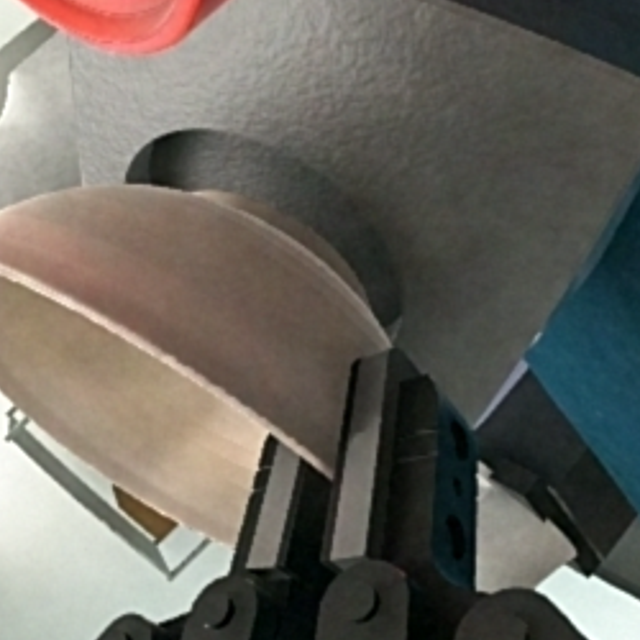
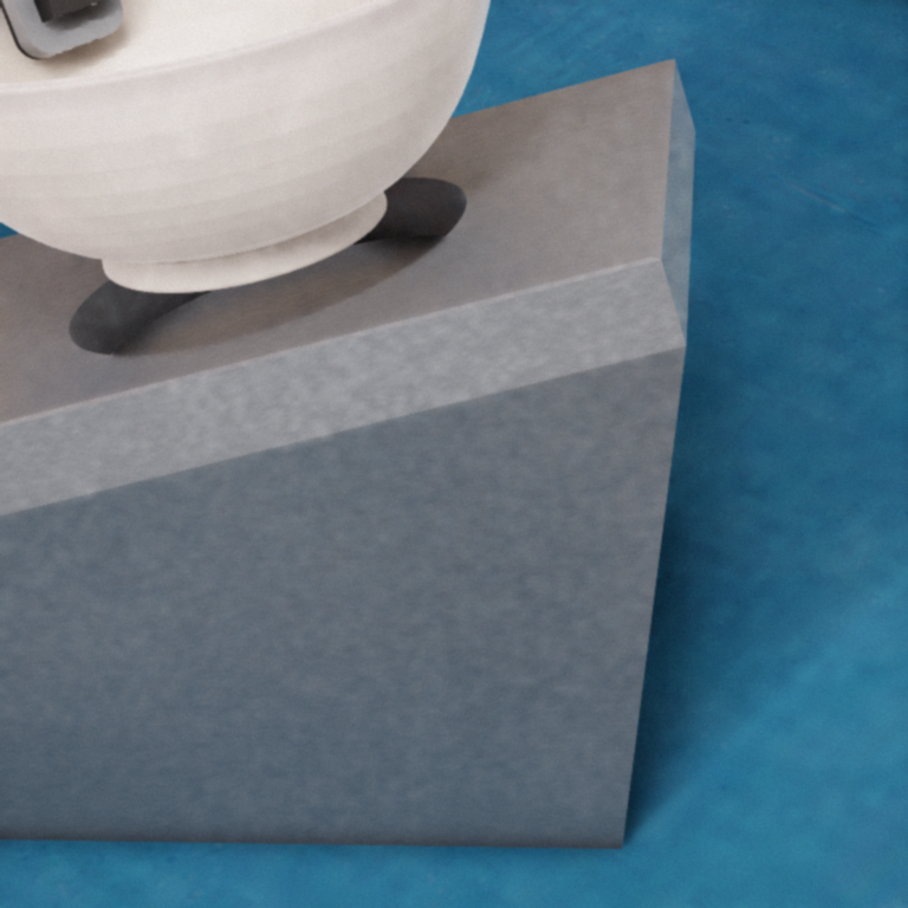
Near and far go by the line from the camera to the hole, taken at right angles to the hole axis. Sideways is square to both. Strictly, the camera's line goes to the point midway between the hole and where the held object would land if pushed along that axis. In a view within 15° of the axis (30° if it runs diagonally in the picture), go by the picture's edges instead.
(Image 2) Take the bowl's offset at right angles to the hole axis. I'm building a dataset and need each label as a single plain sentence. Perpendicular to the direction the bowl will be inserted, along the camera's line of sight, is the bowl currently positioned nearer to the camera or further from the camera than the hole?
It is positioned further from the camera.
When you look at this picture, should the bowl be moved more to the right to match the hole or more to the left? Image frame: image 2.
right
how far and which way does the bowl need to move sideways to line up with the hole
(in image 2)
2.4 mm right
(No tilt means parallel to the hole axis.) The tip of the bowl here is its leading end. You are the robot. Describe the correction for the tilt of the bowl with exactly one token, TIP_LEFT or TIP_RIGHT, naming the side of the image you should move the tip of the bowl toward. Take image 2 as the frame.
TIP_RIGHT
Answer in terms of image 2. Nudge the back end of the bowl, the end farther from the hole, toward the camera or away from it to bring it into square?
Away from it
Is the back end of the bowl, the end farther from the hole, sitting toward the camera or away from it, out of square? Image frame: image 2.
Toward the camera
